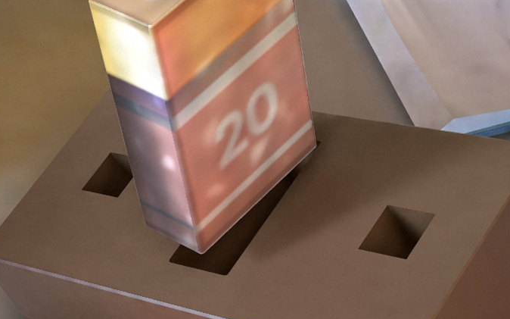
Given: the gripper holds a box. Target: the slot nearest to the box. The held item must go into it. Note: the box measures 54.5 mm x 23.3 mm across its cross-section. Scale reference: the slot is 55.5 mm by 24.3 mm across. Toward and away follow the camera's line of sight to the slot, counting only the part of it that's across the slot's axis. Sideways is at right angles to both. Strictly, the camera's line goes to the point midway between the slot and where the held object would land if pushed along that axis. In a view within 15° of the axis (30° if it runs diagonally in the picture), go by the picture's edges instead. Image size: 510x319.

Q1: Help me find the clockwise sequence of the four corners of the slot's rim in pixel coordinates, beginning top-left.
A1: [262, 131], [321, 141], [226, 276], [167, 261]
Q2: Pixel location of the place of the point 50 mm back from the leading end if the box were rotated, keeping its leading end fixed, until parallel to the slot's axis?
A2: [158, 66]
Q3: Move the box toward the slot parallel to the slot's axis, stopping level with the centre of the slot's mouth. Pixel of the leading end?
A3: [247, 209]
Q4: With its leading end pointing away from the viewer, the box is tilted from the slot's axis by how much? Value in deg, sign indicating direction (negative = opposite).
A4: +7.0
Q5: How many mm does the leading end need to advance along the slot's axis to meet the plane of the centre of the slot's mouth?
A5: 11 mm
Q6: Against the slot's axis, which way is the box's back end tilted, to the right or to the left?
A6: Right
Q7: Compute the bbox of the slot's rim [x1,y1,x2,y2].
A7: [167, 131, 321, 276]
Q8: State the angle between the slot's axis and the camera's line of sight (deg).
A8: 51.4 deg
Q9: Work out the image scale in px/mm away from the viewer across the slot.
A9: 2.0
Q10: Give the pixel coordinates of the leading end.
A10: [232, 185]
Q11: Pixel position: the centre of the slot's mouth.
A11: [245, 201]
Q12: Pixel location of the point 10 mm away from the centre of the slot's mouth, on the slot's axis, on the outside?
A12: [231, 179]
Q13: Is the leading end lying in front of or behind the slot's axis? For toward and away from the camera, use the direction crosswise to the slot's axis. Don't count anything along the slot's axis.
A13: In front
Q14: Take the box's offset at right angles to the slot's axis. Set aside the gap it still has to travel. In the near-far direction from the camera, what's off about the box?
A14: It's too near the camera.
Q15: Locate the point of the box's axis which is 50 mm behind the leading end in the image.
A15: [206, 57]
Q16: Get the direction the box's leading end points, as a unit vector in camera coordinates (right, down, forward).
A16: [0.15, 0.72, 0.68]
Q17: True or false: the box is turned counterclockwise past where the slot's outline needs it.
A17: False
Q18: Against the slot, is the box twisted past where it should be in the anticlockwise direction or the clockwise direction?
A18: clockwise
